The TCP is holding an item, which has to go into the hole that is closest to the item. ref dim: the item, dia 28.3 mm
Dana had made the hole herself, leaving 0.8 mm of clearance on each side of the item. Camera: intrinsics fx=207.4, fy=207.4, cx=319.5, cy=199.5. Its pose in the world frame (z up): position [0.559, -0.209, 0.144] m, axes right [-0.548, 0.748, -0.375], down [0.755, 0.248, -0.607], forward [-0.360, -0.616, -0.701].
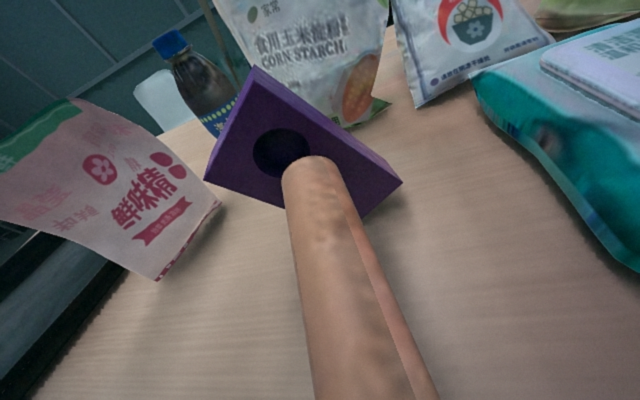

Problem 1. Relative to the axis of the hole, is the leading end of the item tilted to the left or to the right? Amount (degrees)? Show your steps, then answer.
Leading end at (310, 178)
50 mm back along its center line: (339, 278)
If it were straight, that would be at (338, 274)
The difference has a component of 1.4 px to the right
At about 3.06 px/mm, that's 1.4 / 3.06 = 0.5 mm
Its tail end leans asin(0.5 / 50) = 1° that way, so its leading end points to the left
Final answer: 1 degree left
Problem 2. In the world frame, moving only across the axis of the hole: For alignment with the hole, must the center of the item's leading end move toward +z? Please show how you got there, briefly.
Move to the right ≈ -11.2 mm, along [-0.73, 0.62, -0.29]
Move further from the camera ≈ -5.0 mm, along [0.22, -0.19, -0.96]
z: -11.2 × -0.29 + -5.0 × -0.96 = 8.0 mm
Final answer: Yes
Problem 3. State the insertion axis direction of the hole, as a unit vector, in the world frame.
[-0.65, -0.76, 0.00]
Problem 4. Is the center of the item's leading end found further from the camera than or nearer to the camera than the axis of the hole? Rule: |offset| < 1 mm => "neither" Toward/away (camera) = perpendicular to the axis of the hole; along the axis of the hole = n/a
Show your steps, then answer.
Leading end at (310, 178), hole at (282, 155)
Gap along the axis ≈ 17.8 mm
Pushed straight in, it lands at (304, 158)
Its miss has a component of 8.0 px further from the camera
Scale that way ≈ 1.61 px/mm
Offset = 8.0 / 1.61 = 5.0 mm
Final answer: Further
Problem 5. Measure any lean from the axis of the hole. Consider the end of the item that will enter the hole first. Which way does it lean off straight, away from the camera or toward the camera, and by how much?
Toward the camera, 4°
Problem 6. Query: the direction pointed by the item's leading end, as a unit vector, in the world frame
[-0.66, -0.75, 0.08]
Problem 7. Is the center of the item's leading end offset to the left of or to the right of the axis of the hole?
Right
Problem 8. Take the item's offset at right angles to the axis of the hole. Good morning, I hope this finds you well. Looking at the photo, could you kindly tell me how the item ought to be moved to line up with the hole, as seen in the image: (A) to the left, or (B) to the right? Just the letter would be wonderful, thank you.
A
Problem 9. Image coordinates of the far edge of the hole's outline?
(288, 177)
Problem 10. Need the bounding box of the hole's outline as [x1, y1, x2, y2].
[252, 128, 310, 177]
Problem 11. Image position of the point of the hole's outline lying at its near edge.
(275, 128)
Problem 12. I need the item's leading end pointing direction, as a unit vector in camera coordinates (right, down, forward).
[-0.23, -0.73, 0.64]
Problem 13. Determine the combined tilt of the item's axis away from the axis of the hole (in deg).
4
